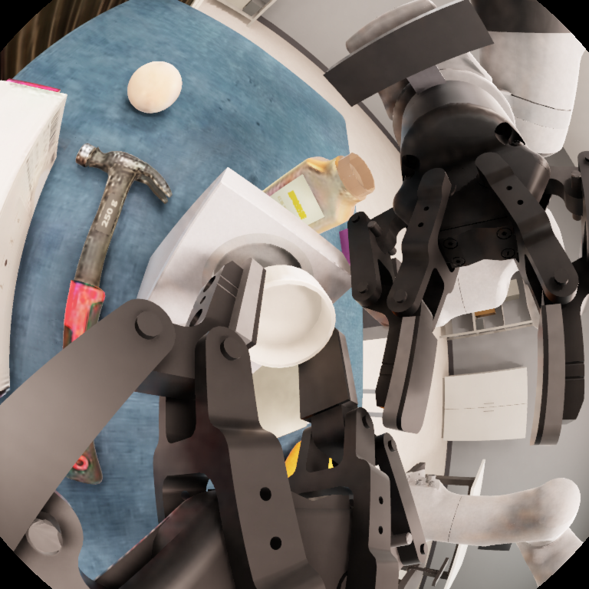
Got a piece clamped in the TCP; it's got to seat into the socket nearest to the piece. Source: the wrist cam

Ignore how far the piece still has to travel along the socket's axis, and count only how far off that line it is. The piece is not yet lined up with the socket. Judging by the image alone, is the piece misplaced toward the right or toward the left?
Toward the right
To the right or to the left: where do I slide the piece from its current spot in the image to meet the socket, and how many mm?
To the left, 8.2 mm
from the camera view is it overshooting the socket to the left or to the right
to the right
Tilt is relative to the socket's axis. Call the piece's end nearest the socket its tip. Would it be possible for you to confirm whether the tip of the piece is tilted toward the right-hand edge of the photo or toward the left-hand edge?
It is tilted toward the left-hand edge.
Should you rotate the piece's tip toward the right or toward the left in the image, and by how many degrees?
Toward the right, 4°
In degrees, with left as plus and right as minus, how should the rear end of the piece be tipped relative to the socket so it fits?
+4°
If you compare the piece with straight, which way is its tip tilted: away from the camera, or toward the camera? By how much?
Away from the camera, 11 degrees
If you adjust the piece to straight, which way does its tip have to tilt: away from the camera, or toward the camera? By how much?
Toward the camera, 11 degrees
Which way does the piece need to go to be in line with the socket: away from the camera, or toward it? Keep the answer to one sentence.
It needs to go toward the camera.
